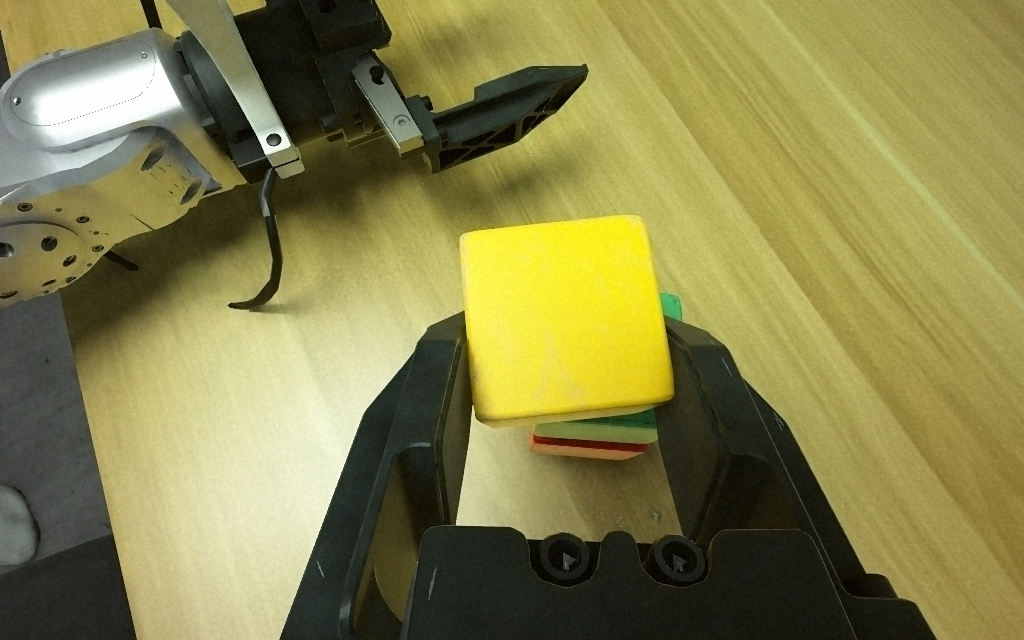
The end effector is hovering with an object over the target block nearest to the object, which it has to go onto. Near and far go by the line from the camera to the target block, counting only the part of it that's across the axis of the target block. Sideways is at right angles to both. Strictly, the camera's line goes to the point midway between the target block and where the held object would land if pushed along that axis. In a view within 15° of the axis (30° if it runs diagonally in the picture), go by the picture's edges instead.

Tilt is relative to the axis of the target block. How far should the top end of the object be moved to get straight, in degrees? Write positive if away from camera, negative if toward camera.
+6°
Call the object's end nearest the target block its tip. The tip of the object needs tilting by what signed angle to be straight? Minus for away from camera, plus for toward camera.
+6°
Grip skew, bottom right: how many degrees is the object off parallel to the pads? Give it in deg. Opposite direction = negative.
0
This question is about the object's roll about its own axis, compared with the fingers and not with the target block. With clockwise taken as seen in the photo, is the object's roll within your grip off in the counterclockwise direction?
Yes
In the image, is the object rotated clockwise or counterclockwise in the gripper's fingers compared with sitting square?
counterclockwise
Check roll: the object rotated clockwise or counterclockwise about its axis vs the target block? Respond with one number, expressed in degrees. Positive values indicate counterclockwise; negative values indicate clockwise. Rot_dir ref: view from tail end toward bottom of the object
10
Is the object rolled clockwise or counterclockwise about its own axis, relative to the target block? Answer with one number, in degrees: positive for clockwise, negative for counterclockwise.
-10
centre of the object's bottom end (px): (554, 348)
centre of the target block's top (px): (614, 353)
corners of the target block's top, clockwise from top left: (546, 283), (682, 292), (688, 430), (539, 420)
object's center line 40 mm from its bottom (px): (563, 311)
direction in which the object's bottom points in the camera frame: [0.04, 0.24, 0.97]
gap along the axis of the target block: 3 mm
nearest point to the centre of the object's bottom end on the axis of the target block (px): (616, 350)
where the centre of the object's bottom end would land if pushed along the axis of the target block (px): (553, 351)
